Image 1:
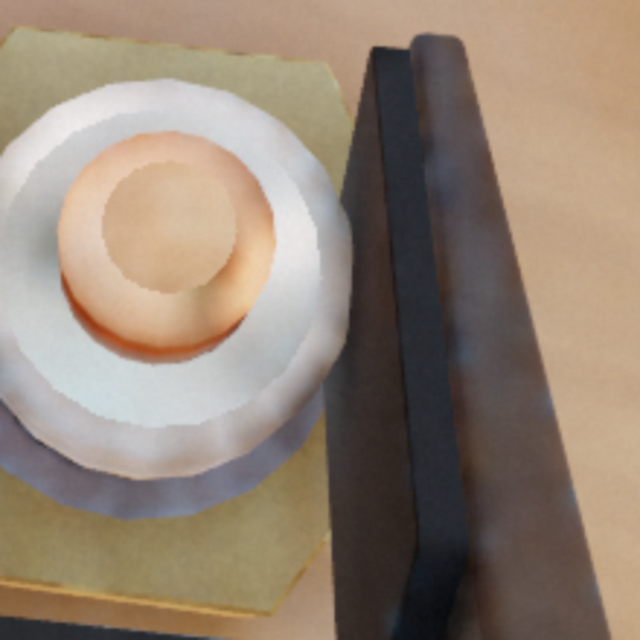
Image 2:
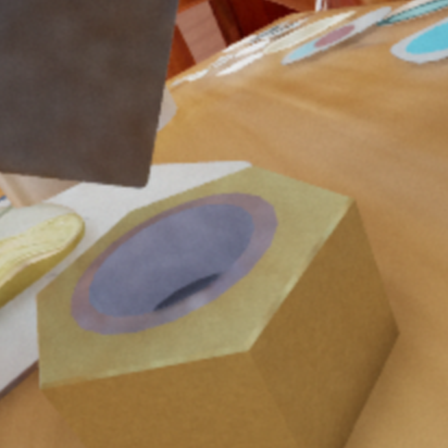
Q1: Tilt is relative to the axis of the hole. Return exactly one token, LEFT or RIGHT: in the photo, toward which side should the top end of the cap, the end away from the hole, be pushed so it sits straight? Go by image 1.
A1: RIGHT

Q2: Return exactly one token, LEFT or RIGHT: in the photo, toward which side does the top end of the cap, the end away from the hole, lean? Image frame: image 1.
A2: LEFT

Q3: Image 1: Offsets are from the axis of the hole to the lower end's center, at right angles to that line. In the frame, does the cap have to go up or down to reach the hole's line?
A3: It has to go up in the frame.
